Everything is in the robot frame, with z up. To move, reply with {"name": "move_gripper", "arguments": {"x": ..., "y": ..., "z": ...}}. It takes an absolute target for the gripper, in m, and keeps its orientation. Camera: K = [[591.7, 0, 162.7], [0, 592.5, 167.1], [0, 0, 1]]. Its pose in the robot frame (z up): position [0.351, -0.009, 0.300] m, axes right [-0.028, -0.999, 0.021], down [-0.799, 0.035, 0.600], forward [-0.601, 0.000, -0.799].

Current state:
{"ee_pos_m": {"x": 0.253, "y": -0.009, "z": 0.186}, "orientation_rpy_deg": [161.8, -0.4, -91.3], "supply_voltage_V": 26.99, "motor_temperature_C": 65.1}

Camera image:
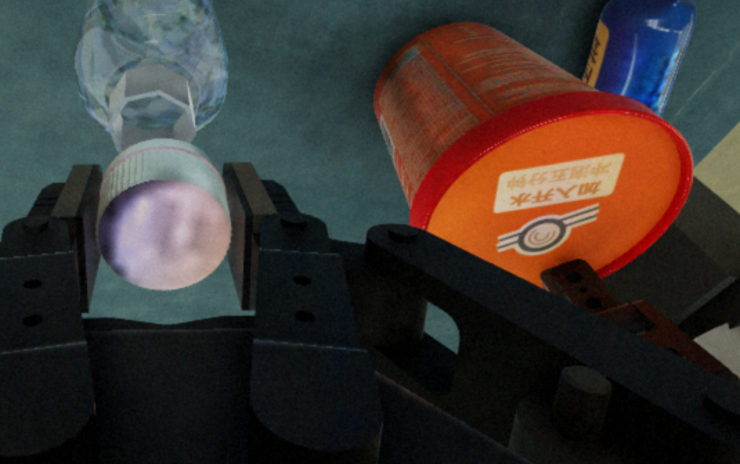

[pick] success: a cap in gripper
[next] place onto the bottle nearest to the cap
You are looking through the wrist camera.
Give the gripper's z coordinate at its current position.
0.186
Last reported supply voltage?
26.99 V
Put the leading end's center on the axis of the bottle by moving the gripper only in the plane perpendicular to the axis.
{"name": "move_gripper", "arguments": {"x": 0.253, "y": -0.006, "z": 0.186}}
